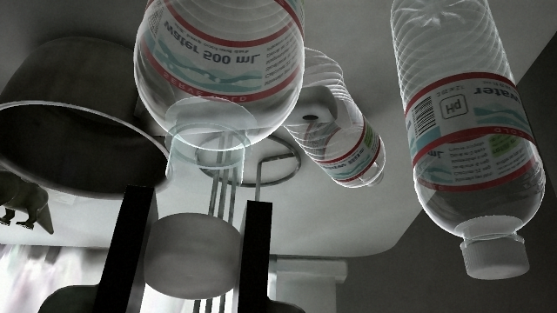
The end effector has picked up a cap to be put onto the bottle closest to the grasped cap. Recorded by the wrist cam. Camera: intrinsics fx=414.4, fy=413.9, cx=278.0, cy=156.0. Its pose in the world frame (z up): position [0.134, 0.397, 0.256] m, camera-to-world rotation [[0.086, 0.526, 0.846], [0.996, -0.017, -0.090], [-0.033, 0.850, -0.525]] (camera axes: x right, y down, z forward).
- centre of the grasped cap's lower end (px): x=195, y=242
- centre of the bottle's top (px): x=208, y=148
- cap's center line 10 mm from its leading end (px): x=190, y=273
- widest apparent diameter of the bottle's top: 87 px
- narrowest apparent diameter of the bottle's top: 45 px
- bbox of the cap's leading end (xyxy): [146, 212, 243, 268]
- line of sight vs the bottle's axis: 58.2 degrees
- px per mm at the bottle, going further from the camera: 1.6
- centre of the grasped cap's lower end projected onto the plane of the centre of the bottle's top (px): x=209, y=149
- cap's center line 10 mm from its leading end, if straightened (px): x=190, y=277
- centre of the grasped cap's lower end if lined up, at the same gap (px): x=195, y=242

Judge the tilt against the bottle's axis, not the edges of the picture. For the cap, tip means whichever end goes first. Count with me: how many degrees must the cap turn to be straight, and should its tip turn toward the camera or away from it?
14.9 degrees, toward the camera.

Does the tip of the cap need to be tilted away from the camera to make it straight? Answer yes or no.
no

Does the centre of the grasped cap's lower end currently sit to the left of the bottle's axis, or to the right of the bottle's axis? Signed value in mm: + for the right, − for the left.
0.1

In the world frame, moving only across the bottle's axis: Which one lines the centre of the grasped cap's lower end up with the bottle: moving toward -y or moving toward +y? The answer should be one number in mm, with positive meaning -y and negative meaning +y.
0.1

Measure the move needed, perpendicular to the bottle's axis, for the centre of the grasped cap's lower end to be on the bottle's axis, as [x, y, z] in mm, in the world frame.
[-0.1, -0.1, 0.0]

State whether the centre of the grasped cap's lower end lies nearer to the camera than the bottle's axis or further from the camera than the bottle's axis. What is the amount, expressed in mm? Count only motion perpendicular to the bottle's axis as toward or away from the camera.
0.0 mm

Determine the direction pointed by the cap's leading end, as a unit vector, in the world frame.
[0.25, -0.07, -0.97]

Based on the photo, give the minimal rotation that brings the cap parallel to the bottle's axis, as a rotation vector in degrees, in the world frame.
[4, 14, 0]
